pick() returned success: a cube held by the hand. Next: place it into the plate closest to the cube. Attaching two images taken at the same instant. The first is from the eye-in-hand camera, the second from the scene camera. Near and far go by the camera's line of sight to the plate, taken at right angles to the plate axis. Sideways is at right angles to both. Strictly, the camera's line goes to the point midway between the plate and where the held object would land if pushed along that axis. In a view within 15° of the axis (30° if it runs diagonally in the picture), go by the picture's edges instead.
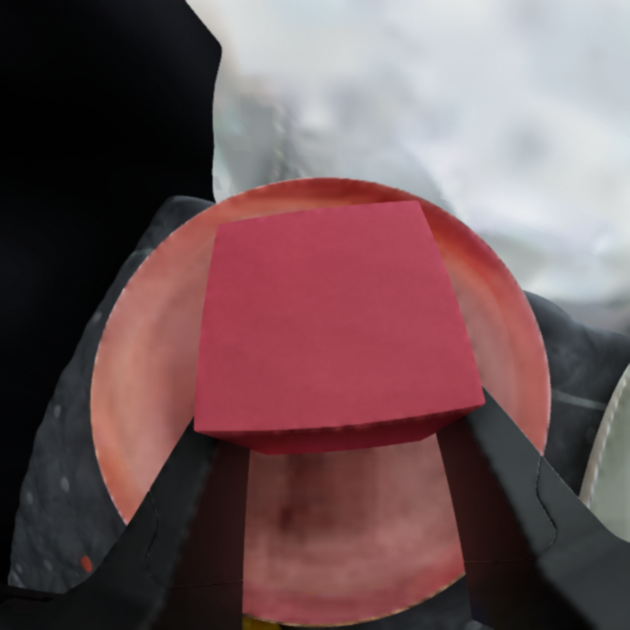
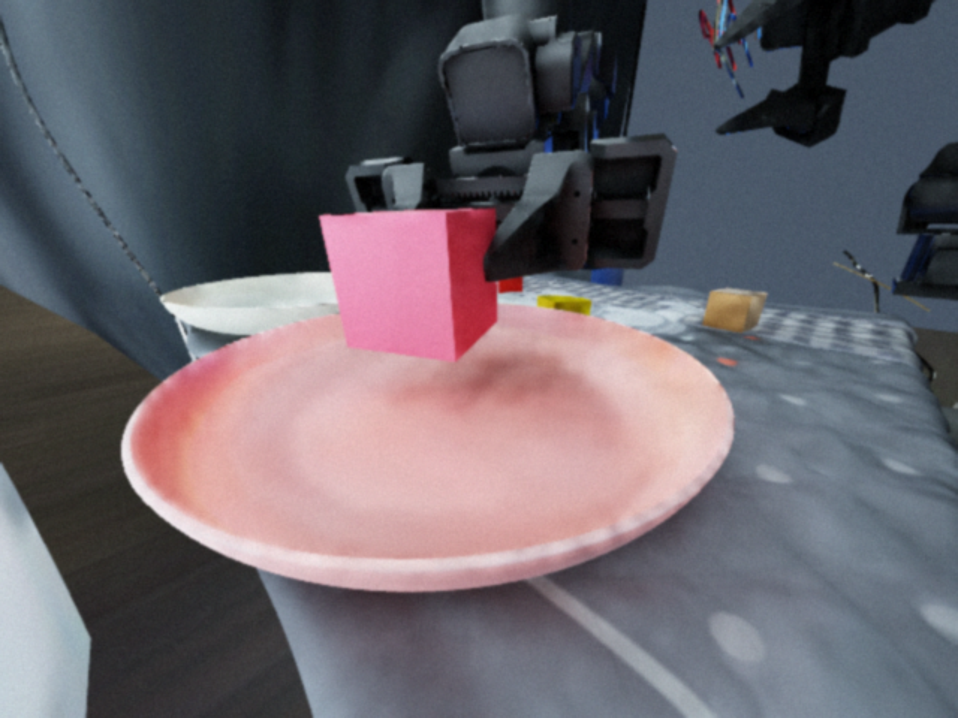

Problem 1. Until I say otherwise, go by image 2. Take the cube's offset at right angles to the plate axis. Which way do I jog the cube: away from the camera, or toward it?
toward

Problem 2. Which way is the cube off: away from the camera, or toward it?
away

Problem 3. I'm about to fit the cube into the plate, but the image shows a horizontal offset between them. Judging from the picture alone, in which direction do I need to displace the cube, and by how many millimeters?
Right, 9 mm.

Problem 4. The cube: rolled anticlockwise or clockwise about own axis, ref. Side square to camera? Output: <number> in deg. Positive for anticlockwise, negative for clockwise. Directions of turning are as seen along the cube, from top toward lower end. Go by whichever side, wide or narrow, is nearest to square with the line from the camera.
-30.6

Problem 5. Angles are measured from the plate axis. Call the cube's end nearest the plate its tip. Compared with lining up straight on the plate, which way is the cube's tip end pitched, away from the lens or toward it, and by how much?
Away from the lens, 3.4°

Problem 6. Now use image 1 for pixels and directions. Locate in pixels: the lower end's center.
(337, 377)

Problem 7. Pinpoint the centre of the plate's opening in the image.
(298, 363)

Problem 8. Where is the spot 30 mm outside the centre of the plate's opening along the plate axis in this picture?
(280, 332)

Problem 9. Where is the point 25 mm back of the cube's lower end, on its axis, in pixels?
(333, 348)

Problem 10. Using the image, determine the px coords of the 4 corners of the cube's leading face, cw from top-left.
(265, 320), (397, 306), (422, 440), (265, 455)

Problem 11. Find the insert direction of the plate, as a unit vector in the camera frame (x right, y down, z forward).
[0.11, 0.42, 0.90]

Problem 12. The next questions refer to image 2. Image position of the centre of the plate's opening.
(448, 349)

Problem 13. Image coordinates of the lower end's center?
(428, 333)

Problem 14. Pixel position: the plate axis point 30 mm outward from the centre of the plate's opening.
(446, 277)

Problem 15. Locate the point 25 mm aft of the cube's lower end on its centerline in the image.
(422, 278)

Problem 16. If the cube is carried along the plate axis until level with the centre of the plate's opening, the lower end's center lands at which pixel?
(428, 341)

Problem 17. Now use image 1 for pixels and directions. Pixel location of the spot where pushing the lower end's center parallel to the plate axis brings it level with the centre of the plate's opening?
(337, 379)
